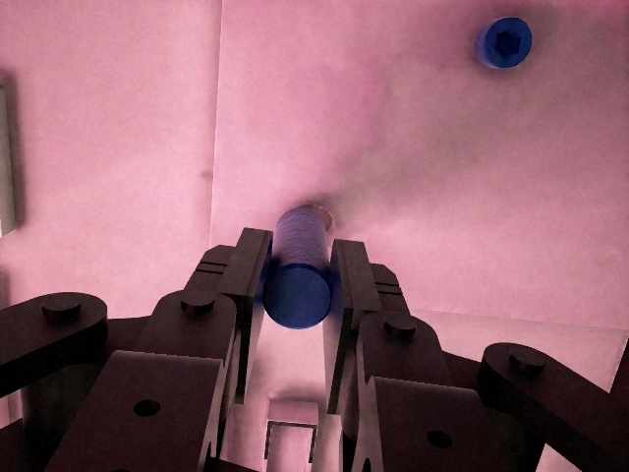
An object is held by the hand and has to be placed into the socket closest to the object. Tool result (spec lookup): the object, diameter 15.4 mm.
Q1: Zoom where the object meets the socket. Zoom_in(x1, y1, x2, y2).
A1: zoom_in(230, 150, 410, 330)
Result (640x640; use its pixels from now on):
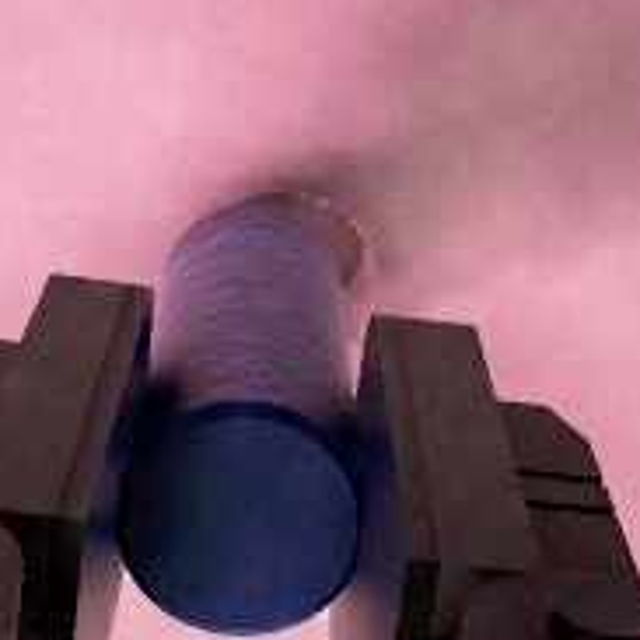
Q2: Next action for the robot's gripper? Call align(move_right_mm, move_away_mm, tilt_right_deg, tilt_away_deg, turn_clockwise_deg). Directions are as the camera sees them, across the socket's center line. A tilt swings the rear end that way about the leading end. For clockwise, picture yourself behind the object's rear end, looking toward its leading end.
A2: align(2.7, 0.4, 0, 2, 0)
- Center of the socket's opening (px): (281, 283)
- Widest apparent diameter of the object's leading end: 182 px
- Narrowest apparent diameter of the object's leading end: 173 px
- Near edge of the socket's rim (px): (283, 193)
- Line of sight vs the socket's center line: 18.4°
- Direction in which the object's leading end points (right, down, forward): [-0.02, -0.29, 0.96]
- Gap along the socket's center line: 4 mm
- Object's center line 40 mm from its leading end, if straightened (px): (240, 490)
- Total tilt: 2.1°
